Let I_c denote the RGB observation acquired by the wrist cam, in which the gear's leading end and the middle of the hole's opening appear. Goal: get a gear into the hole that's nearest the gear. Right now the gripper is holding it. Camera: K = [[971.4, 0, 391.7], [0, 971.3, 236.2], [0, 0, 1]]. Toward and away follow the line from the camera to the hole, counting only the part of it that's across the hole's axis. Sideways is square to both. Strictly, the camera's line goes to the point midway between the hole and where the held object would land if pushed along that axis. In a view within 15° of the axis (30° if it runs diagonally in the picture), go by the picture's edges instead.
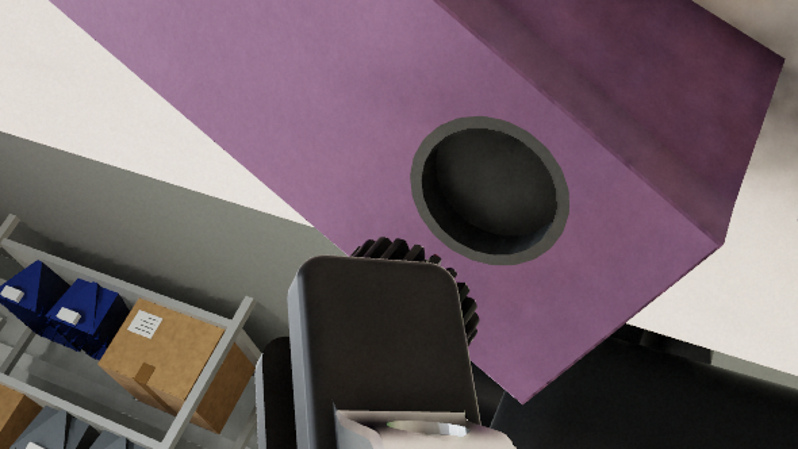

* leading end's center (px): (414, 293)
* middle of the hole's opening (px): (487, 193)
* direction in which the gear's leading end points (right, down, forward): [0.50, -0.61, 0.62]
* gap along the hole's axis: 32.6 mm
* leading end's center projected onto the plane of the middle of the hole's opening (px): (486, 193)
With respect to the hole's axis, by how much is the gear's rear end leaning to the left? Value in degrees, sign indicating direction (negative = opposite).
+1
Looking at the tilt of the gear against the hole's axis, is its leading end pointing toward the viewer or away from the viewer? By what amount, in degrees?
toward, 13 deg
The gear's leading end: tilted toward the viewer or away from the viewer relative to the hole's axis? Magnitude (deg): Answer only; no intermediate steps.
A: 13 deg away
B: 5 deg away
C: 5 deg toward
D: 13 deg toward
D
